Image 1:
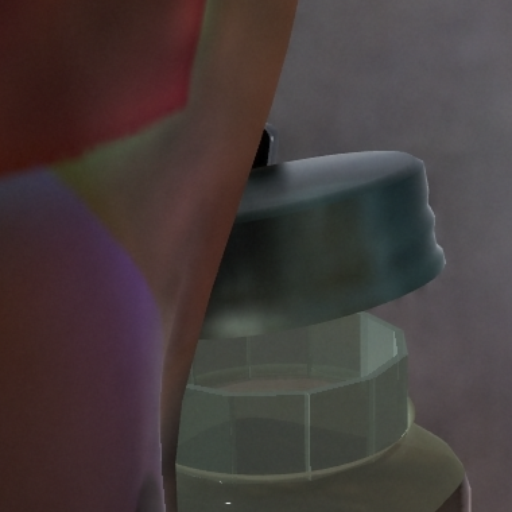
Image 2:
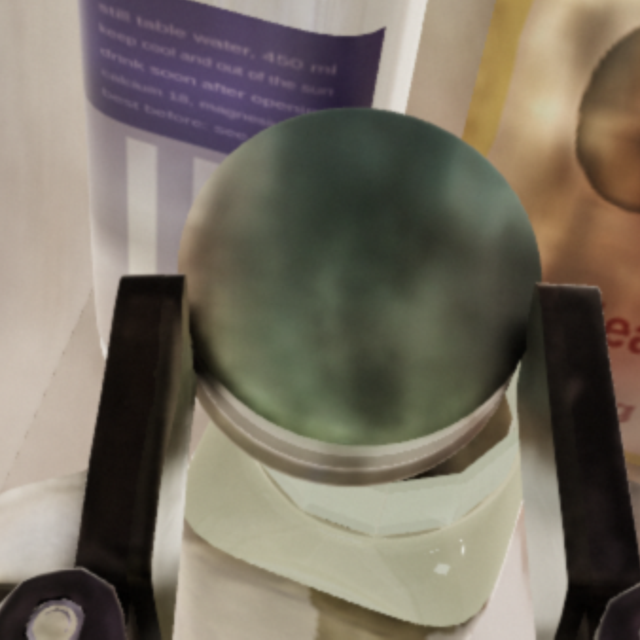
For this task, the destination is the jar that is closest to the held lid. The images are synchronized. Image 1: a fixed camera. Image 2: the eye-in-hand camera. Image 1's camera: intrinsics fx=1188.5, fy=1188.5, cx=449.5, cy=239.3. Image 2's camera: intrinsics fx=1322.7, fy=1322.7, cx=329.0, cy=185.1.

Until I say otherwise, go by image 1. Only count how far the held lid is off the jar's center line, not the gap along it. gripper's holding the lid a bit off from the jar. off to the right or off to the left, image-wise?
to the right
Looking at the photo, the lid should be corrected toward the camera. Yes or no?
Yes
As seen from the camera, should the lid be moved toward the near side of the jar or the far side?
near
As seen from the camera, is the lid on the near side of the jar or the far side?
far
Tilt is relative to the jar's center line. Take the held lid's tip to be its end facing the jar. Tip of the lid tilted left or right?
Right
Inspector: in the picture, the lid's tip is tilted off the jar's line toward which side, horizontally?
Right
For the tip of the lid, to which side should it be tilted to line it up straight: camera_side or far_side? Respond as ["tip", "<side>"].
["tip", "far_side"]
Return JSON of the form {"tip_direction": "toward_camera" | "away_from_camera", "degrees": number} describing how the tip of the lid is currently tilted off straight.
{"tip_direction": "toward_camera", "degrees": 4}
